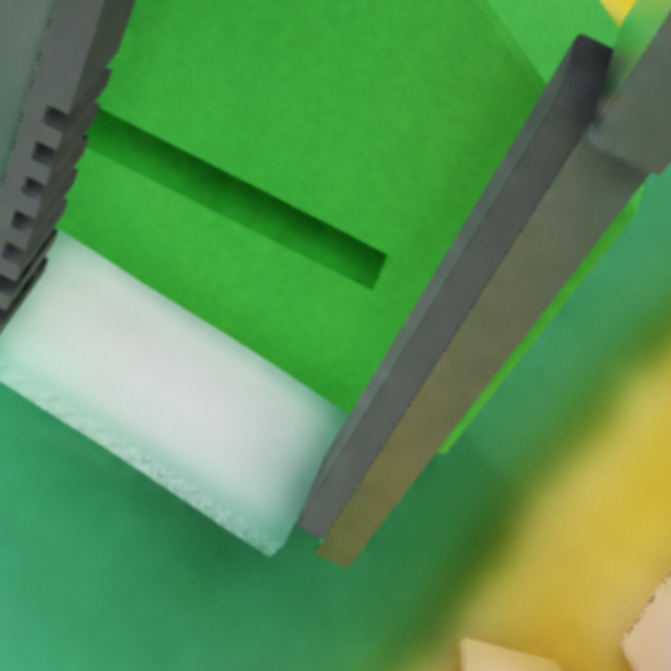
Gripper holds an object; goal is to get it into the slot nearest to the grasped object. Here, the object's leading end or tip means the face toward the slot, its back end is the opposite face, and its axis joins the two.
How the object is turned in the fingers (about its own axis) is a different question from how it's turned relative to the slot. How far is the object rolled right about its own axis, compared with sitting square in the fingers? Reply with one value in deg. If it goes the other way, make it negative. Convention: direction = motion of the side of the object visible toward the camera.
11.4
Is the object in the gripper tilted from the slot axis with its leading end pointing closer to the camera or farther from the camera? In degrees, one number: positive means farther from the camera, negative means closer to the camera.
1.0
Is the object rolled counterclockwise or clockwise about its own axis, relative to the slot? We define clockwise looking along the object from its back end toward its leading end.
clockwise
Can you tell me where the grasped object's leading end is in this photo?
[200, 326]
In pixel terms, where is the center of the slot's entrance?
[226, 194]
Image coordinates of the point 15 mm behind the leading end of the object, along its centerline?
[152, 419]
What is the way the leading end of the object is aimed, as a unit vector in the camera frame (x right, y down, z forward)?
[0.37, -0.69, 0.62]
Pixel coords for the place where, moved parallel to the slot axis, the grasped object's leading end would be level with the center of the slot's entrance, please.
[261, 210]
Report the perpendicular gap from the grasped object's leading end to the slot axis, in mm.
4.5
